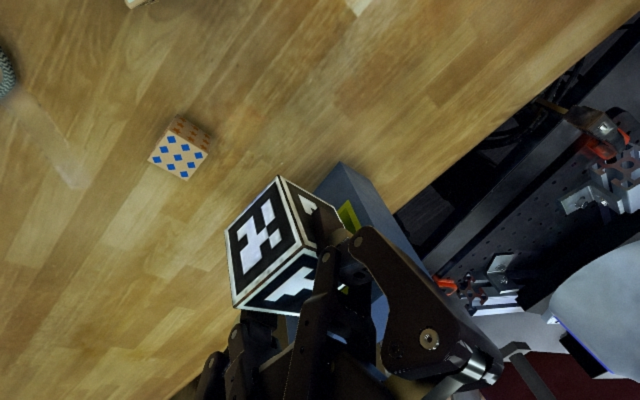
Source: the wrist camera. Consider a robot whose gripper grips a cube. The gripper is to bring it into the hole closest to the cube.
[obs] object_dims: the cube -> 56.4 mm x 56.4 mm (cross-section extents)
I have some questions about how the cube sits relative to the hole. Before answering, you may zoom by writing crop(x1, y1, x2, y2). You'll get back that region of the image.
crop(190, 180, 410, 400)
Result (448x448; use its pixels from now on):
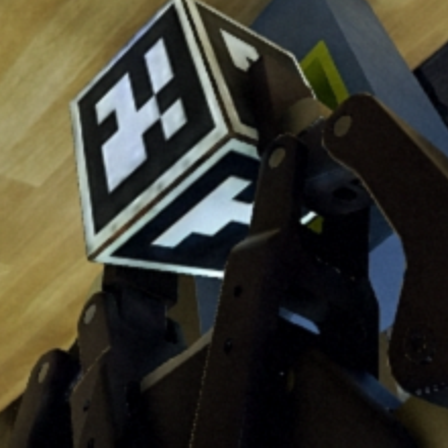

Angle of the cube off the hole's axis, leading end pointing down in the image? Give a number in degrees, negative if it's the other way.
-1

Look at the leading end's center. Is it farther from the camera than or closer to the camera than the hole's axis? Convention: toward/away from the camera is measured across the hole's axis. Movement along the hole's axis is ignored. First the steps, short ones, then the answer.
Leading end at (265, 161), hole at (288, 158)
Gap along the axis ≈ 16.0 mm
Pushed straight in, it lands at (299, 174)
Its miss has a component of 15.3 px closer to the camera
Scale that way ≈ 1.69 px/mm
Offset = 15.3 / 1.69 = 9.1 mm
Answer: Closer

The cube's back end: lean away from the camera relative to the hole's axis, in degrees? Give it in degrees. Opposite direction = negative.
-12
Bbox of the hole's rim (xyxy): [230, 55, 368, 272]
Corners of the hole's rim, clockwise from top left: (317, 55), (368, 171), (256, 272), (230, 148)
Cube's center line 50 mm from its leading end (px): (153, 121)
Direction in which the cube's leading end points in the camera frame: [0.64, 0.37, 0.67]
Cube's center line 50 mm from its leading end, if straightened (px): (138, 113)
